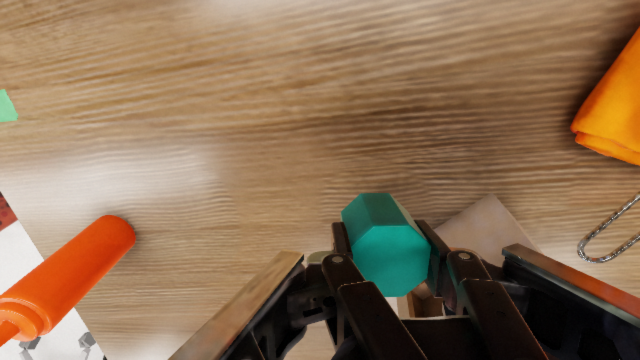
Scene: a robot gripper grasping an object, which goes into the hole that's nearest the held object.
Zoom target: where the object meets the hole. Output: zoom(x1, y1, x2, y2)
zoom(300, 150, 510, 360)
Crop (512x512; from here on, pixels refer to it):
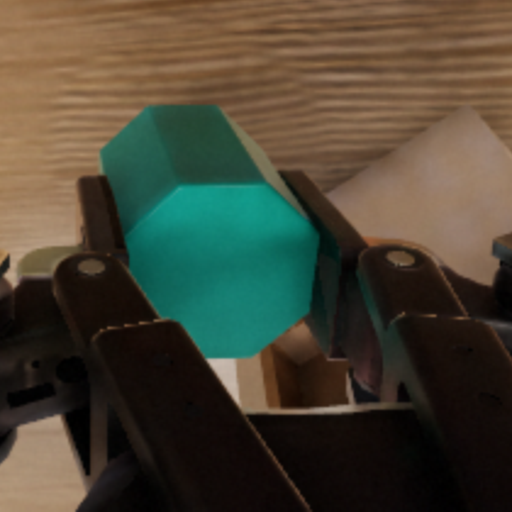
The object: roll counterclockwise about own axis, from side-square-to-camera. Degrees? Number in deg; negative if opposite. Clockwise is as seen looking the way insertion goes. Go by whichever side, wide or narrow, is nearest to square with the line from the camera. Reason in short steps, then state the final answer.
Across its leading end, its midline runs from (221, 301) to (287, 247)
Square to the camera, that would run from (225, 306) to (283, 243)
So it's rolled about 13° clockwise
Answer: -13
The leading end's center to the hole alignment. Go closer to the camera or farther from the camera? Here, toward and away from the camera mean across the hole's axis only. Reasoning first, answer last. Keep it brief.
Leading end at (254, 274), hole at (355, 373)
Gap along the axis ≈ 33.0 mm
Pushed straight in, it lands at (350, 366)
Its miss has a component of 8.0 px farther from the camera
Scale that way ≈ 3.39 px/mm
Offset = 8.0 / 3.39 = 2.4 mm
Answer: closer
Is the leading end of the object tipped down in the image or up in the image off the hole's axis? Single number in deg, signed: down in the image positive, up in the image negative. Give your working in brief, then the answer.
Leading end at (254, 274)
30 mm back along its center line: (159, 187)
If it were straight, that would be at (159, 184)
The difference has a component of 2.5 px down in the image
At about 4.86 px/mm, that's 2.5 / 4.86 = 0.5 mm
Its tail end leans asin(0.5 / 30) = 1° that way, so its leading end points up in the image
Answer: -1
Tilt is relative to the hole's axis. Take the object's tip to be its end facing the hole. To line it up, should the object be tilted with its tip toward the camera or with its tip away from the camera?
Tilt it 2° with its tip toward the camera.
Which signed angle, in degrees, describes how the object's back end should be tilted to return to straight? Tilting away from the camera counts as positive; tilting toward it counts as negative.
+2°
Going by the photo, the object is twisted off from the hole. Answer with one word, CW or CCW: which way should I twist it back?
CW
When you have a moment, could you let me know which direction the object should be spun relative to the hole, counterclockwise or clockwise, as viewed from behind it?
Clockwise
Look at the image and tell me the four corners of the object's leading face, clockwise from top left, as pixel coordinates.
(202, 251), (260, 202), (321, 304), (246, 364)
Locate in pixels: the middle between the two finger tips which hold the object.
(188, 209)
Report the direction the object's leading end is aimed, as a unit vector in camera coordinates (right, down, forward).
[0.71, 0.66, 0.23]
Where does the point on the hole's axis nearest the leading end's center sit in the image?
(257, 280)
